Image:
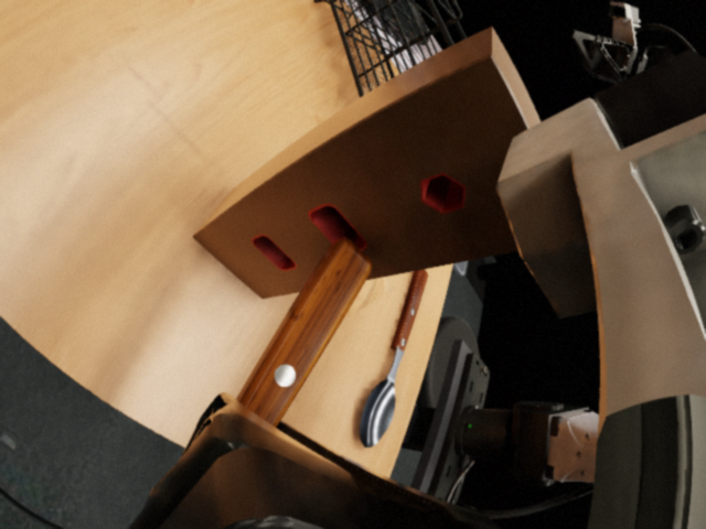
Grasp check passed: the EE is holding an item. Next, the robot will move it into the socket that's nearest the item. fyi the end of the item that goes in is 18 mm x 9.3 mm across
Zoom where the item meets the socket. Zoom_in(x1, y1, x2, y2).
zoom_in(220, 140, 480, 400)
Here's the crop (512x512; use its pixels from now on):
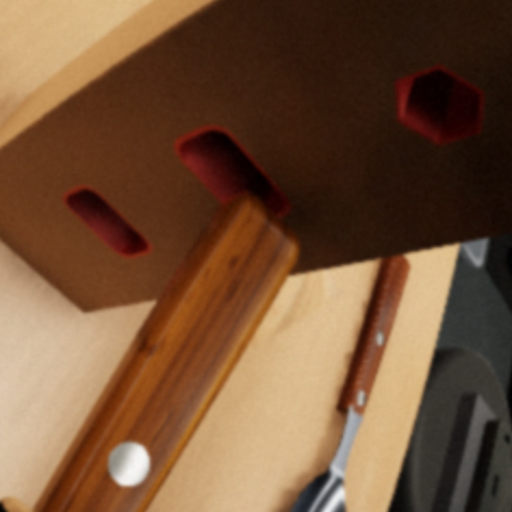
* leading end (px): x=269, y=214
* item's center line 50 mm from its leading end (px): x=136, y=433
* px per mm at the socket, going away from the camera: 3.1
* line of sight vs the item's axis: 57.9°
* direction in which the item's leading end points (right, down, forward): [0.45, -0.75, 0.49]
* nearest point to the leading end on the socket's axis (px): x=227, y=186
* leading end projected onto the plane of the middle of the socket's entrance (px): x=273, y=205

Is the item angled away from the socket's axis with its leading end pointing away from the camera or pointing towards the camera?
towards

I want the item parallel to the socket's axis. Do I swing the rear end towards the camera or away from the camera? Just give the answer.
towards

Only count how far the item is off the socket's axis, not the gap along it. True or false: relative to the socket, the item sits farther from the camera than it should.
True

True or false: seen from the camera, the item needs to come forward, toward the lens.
True

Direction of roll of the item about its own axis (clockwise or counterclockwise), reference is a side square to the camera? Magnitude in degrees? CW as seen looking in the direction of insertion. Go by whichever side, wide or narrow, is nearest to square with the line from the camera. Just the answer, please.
clockwise, 21.1°

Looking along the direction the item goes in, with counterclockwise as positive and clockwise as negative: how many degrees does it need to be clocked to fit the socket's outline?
-9.7°

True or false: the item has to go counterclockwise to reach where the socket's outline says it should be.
False.

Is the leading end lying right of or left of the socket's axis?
right

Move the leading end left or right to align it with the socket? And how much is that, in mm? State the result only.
left, 9.9 mm

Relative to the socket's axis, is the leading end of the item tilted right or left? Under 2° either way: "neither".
right
